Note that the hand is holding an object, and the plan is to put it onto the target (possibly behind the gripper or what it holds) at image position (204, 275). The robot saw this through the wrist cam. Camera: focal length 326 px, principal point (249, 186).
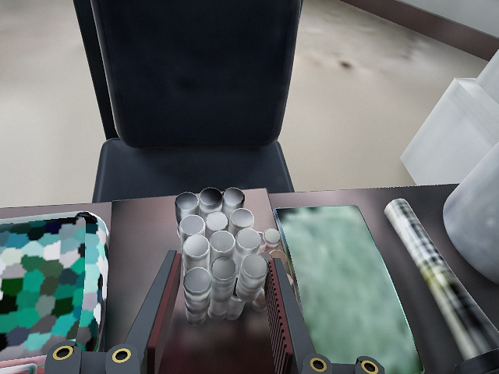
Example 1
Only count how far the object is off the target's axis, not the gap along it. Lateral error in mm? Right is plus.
9 mm

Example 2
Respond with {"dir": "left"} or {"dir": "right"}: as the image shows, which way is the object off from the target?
{"dir": "right"}

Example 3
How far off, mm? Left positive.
-9 mm

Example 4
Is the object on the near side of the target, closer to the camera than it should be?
Yes

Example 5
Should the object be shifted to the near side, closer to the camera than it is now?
No

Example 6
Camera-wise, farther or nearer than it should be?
Nearer
